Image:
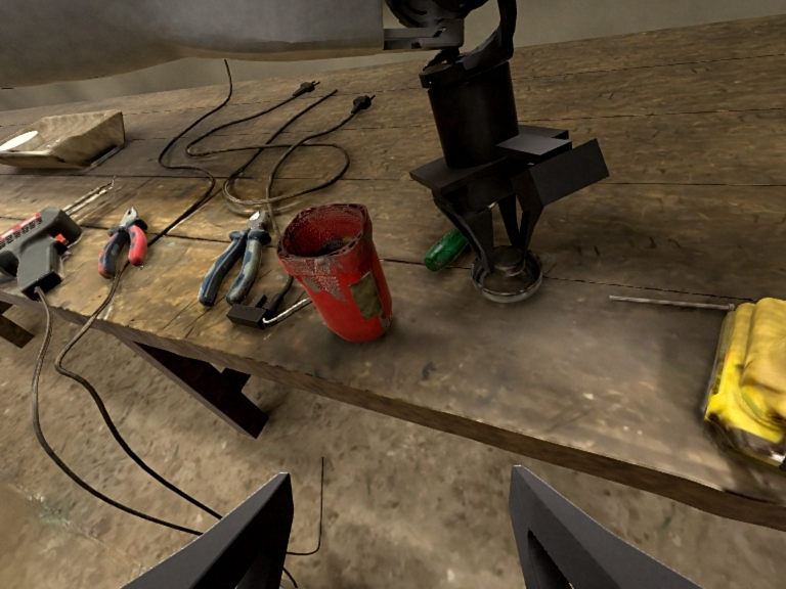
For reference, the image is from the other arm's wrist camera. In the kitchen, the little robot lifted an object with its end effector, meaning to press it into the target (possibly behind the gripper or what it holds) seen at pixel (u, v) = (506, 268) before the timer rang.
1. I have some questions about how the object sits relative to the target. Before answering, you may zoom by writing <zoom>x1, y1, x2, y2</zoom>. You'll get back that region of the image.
<zoom>440, 190, 590, 340</zoom>
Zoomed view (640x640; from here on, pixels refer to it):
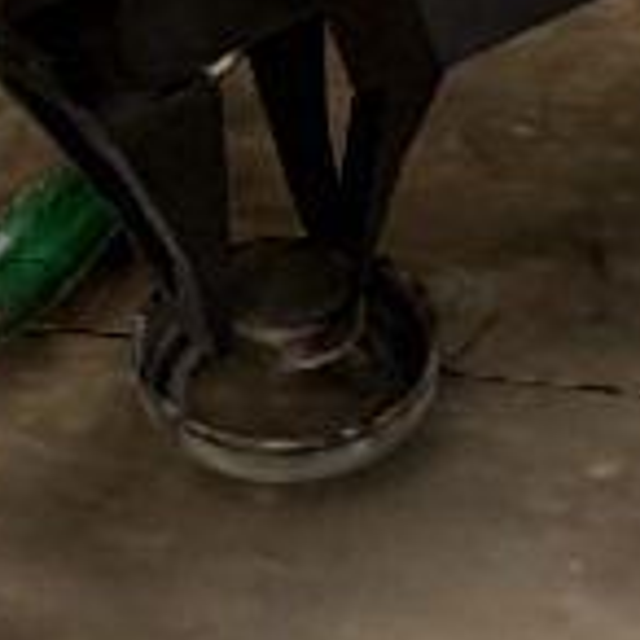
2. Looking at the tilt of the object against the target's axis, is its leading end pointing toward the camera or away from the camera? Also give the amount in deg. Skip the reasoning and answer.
4 deg toward
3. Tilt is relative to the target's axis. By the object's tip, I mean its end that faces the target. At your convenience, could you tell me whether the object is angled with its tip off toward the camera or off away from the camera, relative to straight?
Toward
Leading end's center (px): (285, 322)
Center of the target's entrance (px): (283, 335)
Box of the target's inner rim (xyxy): [141, 241, 432, 440]
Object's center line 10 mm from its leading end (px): (281, 285)
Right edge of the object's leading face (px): (364, 315)
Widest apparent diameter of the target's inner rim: 292 px
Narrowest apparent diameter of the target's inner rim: 198 px
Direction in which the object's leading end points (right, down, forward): [0.27, 0.71, 0.65]
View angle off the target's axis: 45 deg
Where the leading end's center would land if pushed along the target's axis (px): (285, 331)
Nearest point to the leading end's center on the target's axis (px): (283, 326)
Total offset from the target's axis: 1.2 mm
